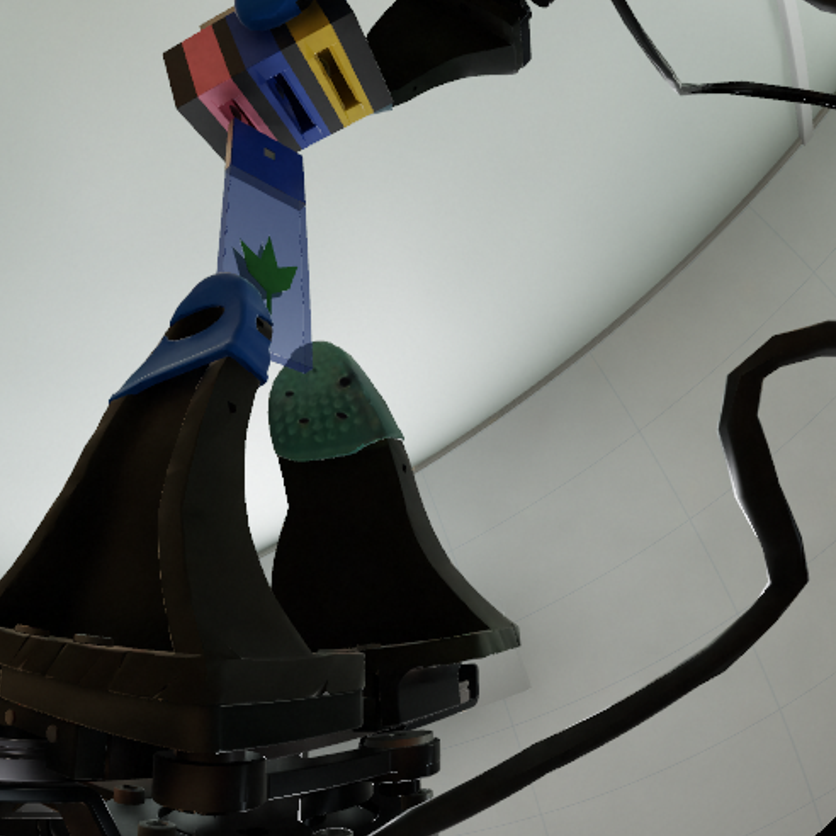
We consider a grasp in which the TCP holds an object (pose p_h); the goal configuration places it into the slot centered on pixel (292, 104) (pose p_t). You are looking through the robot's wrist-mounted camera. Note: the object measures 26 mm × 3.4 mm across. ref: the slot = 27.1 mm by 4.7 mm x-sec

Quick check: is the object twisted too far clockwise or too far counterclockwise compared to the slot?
counterclockwise

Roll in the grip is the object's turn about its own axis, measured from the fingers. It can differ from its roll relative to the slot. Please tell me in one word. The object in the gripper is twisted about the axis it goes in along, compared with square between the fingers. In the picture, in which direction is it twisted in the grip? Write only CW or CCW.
CCW

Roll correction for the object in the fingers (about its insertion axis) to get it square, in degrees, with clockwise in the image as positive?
14.3°

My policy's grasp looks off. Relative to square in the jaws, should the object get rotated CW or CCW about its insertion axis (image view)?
CW

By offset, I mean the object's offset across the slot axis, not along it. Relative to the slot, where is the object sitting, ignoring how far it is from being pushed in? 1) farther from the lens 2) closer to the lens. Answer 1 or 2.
1

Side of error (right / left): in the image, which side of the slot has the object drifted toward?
Left

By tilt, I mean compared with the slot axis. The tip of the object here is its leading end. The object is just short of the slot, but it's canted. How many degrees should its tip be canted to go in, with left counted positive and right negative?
+12.2°

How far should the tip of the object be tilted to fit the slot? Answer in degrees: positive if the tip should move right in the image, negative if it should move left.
-12.2°

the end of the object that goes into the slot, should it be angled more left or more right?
left

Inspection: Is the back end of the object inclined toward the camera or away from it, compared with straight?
The back end is inclined 13.9° toward the camera.
